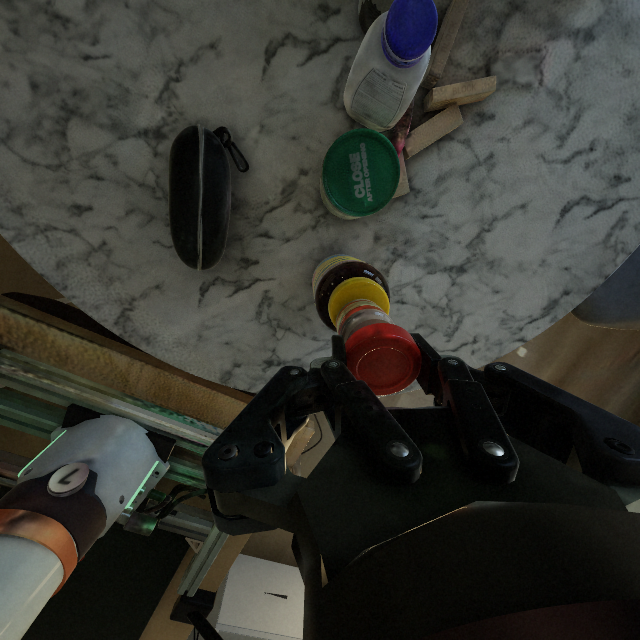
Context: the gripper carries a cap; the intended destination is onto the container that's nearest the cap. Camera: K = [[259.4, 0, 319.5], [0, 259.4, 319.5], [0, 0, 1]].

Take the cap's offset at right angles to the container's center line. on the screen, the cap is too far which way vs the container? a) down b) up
b

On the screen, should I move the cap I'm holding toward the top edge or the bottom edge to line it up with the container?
bottom

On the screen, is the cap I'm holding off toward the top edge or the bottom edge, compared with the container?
top

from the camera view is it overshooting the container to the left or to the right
to the left

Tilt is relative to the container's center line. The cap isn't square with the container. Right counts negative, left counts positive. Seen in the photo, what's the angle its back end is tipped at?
4°

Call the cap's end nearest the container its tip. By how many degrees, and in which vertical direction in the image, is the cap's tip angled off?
13° up

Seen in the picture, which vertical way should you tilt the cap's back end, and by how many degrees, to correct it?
Up, 13°

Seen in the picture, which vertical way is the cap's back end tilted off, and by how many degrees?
Down, 13°
